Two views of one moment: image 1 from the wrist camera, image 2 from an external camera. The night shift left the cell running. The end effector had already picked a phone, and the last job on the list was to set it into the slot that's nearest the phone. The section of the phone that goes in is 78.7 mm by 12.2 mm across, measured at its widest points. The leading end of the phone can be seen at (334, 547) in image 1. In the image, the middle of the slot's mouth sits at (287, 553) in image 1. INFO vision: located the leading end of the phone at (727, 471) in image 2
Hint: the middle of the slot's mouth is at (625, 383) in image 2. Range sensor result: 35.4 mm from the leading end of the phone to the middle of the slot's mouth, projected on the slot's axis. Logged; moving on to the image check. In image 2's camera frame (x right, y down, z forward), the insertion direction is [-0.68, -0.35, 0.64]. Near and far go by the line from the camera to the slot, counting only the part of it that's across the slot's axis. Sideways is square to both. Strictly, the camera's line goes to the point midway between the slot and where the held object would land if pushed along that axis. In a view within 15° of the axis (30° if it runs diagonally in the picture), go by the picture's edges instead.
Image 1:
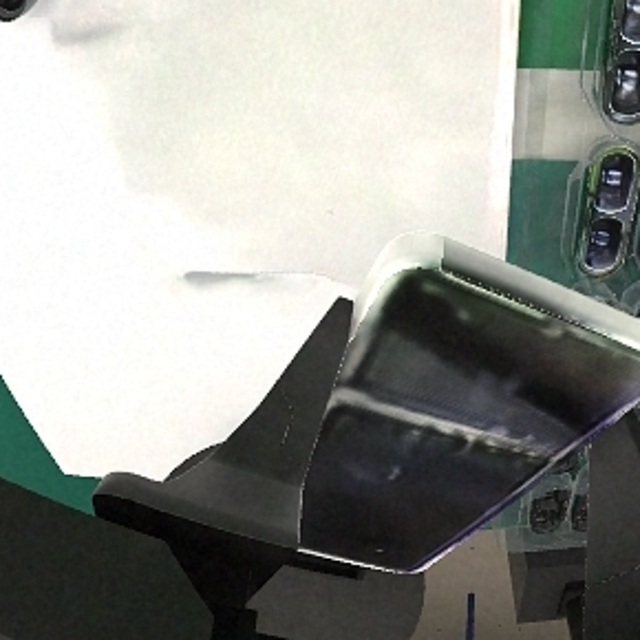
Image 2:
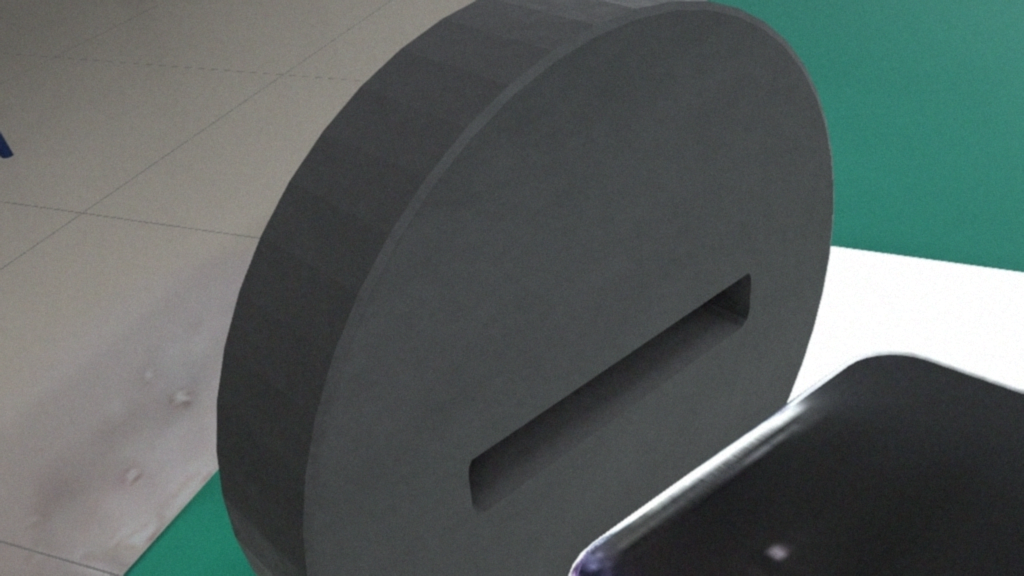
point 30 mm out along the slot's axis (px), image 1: (298, 525)
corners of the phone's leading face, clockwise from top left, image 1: (260, 516), (406, 551), (405, 574), (255, 541)
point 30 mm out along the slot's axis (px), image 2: (755, 454)
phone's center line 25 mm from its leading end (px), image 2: (867, 542)
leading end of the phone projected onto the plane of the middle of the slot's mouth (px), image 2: (565, 378)
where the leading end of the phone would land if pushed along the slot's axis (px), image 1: (317, 579)
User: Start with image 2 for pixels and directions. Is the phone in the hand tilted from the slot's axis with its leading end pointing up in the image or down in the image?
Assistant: down
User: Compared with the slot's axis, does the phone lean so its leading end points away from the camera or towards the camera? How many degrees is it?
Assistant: away, 8°
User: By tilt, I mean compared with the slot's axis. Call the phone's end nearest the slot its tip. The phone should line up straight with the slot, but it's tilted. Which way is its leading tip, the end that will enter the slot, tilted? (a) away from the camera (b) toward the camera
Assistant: a
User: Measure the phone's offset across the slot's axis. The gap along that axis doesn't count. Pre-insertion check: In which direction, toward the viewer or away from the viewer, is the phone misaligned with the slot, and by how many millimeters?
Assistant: Toward the viewer, 18 mm
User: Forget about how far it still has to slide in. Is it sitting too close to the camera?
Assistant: Yes
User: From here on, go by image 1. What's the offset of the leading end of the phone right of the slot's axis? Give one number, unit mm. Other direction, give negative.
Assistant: 18
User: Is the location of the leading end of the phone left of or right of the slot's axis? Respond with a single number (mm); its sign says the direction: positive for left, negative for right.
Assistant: -18
